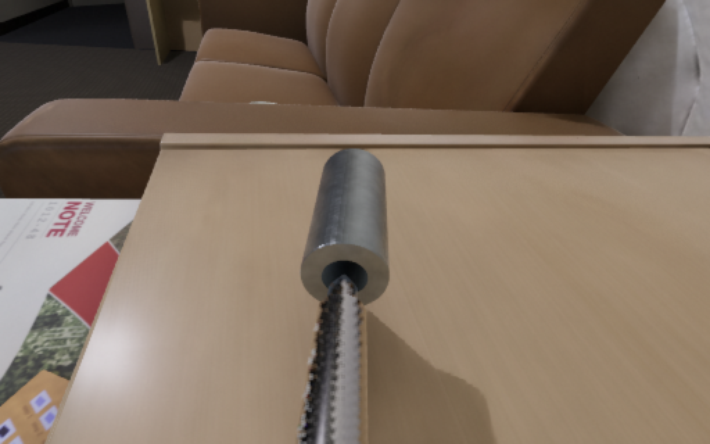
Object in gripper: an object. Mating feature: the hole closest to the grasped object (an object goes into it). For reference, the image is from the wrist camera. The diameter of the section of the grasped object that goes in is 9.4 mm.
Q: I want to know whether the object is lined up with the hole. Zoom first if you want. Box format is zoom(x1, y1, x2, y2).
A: zoom(230, 174, 500, 444)
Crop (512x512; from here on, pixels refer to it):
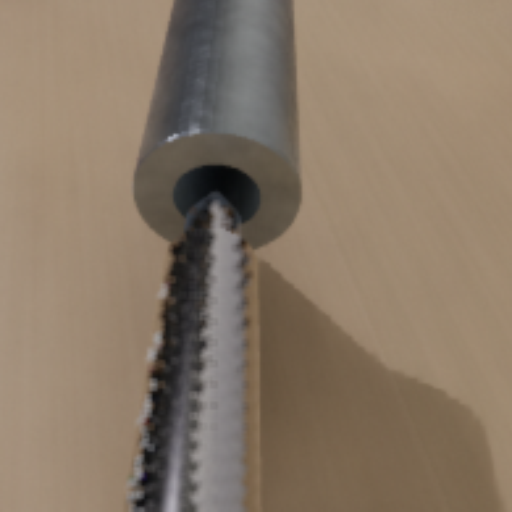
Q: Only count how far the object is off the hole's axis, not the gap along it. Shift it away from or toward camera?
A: Away
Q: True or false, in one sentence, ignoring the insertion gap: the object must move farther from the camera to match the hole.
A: True, it must move farther from the camera.
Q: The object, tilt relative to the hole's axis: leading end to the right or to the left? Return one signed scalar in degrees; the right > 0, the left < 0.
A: -0.5
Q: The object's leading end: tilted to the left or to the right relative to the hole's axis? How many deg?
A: Left, 0.5°
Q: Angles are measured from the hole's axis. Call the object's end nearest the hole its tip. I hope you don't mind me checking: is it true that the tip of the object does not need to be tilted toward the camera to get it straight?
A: No
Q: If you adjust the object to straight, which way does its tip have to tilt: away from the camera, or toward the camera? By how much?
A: Toward the camera, 9.3 degrees
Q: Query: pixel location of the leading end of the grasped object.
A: (215, 195)
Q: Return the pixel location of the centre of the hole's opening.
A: (216, 197)
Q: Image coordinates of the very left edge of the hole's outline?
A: (172, 193)
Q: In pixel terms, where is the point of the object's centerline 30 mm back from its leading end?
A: (198, 422)
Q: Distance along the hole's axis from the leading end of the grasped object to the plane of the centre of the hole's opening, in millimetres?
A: 5.2 mm
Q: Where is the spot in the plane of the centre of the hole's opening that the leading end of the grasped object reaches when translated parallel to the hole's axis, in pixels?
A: (218, 164)
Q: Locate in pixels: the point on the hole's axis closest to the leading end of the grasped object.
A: (213, 229)
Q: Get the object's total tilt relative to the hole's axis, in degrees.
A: 9.3°
